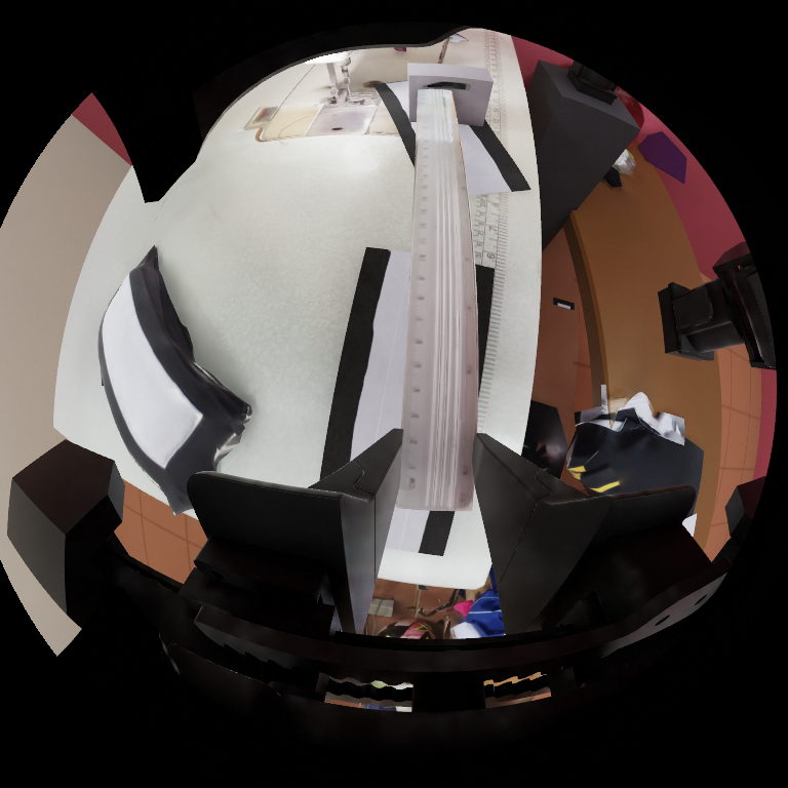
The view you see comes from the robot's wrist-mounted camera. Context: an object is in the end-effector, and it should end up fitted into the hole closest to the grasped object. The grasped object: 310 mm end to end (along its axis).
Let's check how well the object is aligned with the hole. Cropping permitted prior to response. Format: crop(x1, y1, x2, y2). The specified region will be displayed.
crop(350, 50, 470, 170)
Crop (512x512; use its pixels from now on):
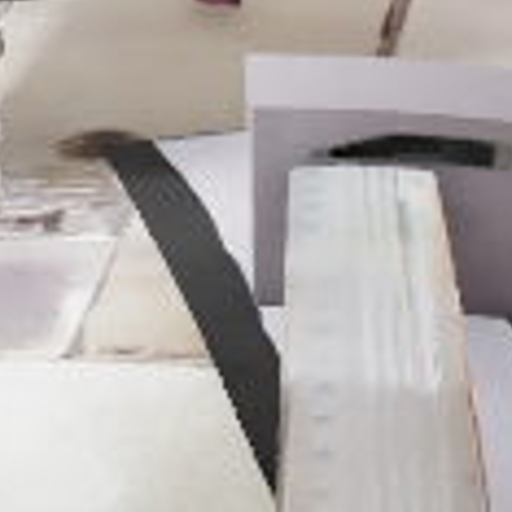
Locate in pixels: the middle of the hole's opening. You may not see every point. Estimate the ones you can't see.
[413, 148]
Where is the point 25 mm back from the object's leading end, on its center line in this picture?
[365, 211]
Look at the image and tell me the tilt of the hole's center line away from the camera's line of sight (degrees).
28.0
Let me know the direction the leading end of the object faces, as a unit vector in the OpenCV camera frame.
[0.06, -0.99, 0.15]
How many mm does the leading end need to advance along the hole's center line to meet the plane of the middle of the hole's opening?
2.4 mm
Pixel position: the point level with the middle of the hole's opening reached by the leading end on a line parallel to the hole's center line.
[361, 165]
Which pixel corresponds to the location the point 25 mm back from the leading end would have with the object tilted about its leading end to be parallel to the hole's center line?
[371, 223]
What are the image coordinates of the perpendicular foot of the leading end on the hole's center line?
[414, 153]
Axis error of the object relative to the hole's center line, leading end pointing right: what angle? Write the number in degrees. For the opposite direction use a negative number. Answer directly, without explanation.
1.3
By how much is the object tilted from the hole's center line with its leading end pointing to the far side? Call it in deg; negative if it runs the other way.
6.7
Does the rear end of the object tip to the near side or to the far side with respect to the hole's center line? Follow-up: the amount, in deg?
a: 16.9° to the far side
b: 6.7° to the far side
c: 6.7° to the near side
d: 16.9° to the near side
c
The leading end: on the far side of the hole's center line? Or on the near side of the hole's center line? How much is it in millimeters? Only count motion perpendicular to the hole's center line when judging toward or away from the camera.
3.1 mm to the far side
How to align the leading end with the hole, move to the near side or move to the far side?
Near side
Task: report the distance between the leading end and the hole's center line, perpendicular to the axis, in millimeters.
11.6
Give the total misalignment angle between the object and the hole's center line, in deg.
6.8
